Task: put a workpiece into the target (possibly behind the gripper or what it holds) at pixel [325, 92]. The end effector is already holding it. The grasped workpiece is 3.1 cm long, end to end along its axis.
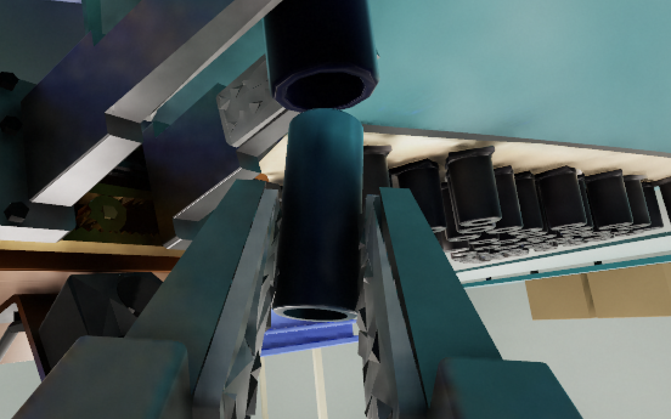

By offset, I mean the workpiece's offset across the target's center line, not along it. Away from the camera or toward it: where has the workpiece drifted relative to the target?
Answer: Toward it

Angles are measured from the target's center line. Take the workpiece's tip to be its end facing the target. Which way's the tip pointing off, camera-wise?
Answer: Away from the camera.

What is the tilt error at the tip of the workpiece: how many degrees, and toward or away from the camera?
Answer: 11° away from the camera

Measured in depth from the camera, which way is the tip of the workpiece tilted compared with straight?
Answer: Away from the camera

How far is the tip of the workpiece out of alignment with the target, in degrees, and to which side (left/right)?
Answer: 8 degrees, right

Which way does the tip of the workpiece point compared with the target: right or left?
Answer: Right

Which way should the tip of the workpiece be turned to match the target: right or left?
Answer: Left
